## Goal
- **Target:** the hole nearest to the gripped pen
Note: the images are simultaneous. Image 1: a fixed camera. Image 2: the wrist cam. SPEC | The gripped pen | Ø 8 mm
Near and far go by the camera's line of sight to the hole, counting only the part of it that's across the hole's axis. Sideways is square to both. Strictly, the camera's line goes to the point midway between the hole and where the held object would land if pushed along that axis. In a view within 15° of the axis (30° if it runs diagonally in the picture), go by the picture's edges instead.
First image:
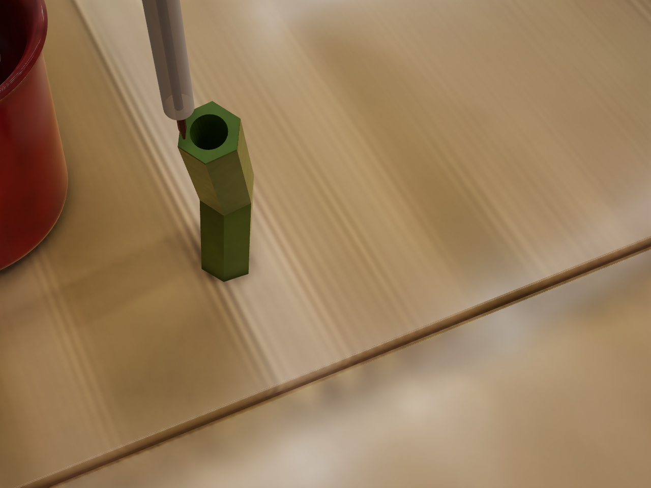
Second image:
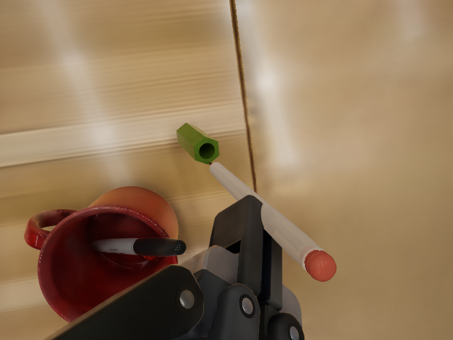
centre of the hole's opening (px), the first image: (208, 131)
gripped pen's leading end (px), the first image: (184, 138)
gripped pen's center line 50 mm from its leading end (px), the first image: (165, 26)
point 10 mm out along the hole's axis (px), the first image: (204, 117)
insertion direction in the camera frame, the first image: [0.01, 0.28, 0.96]
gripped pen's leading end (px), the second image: (209, 162)
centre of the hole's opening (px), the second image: (207, 151)
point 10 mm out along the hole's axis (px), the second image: (212, 155)
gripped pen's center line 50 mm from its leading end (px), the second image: (234, 185)
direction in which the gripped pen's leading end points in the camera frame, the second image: [-0.29, -0.25, 0.92]
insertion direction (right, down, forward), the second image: [-0.39, -0.33, 0.86]
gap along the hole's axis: 2.6 mm
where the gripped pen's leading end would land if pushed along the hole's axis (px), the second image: (207, 161)
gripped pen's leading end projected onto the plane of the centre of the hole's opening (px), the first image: (185, 142)

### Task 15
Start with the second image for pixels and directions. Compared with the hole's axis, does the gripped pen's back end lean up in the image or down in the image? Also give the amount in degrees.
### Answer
up, 5.8°

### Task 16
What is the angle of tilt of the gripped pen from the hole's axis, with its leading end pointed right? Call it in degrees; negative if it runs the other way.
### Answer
5.5

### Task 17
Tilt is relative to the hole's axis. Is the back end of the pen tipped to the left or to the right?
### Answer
left

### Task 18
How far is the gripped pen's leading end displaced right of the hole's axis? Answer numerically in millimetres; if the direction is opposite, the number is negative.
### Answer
0.5

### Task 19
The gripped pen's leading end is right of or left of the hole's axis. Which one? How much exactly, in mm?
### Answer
right, 0.5 mm

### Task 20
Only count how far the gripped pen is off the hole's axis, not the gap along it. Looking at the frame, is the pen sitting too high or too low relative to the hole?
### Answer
Too low

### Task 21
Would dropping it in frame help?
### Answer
No

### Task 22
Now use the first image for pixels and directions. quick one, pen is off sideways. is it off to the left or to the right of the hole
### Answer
to the left

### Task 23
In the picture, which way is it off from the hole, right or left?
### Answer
left
